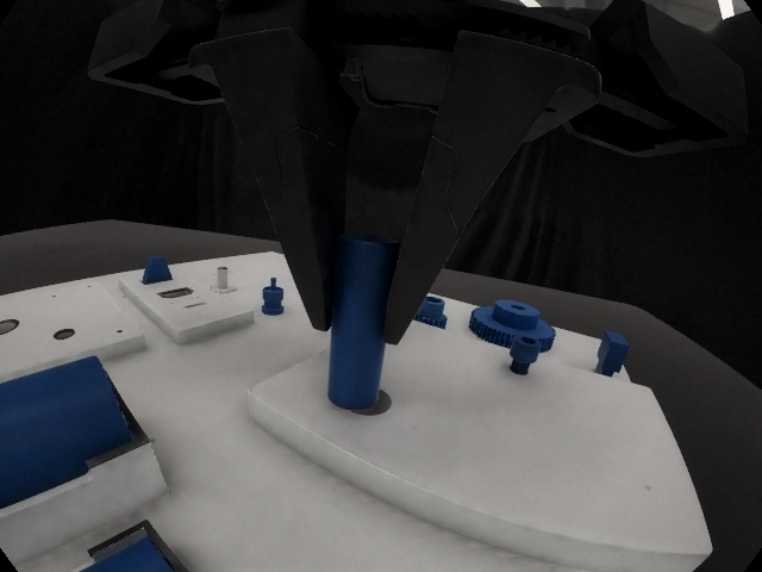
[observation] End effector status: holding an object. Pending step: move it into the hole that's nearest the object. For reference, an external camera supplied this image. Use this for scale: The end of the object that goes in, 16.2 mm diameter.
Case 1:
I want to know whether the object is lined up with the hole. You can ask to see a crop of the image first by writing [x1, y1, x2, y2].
[250, 140, 540, 430]
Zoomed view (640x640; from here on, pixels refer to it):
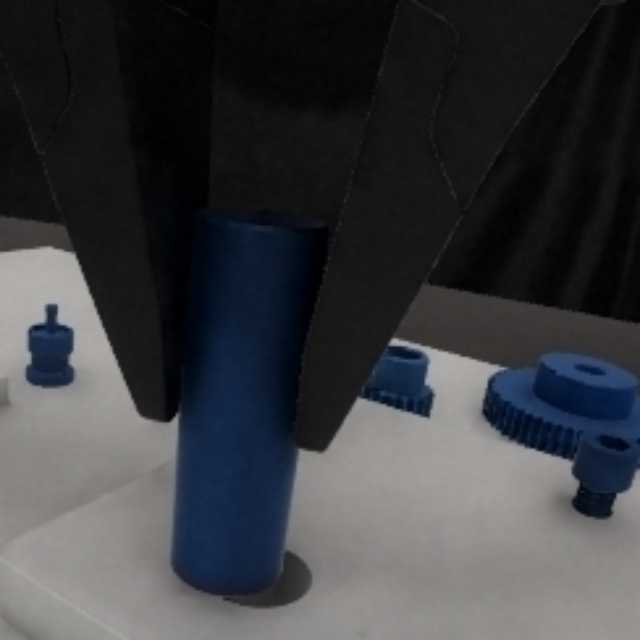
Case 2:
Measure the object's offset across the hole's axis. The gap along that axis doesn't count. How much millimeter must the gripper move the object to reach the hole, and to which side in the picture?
4.3 mm to the right
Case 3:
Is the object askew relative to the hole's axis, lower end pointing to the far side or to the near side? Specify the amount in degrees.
far side, 1 degree
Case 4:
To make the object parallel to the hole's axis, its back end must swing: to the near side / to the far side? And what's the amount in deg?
far side, 1 degree
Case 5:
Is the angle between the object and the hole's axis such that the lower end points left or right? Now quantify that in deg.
right, 1 degree
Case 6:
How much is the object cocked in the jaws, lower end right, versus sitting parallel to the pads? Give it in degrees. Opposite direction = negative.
+1
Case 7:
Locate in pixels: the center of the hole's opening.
[255, 571]
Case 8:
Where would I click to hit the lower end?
[226, 564]
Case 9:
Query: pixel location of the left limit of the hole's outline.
[198, 564]
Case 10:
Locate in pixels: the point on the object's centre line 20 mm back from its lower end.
[238, 442]
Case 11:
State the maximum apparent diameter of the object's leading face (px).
112 px
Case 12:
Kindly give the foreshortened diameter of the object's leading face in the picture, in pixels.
64 px
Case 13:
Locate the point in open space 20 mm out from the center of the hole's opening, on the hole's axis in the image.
[271, 452]
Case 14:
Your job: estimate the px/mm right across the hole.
6.8
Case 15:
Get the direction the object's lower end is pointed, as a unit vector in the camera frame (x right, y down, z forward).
[-0.12, 0.96, 0.27]
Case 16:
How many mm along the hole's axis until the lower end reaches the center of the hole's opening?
1.7 mm
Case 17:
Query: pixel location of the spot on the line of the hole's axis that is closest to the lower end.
[256, 562]
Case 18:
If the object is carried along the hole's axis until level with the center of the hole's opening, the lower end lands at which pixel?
[225, 574]
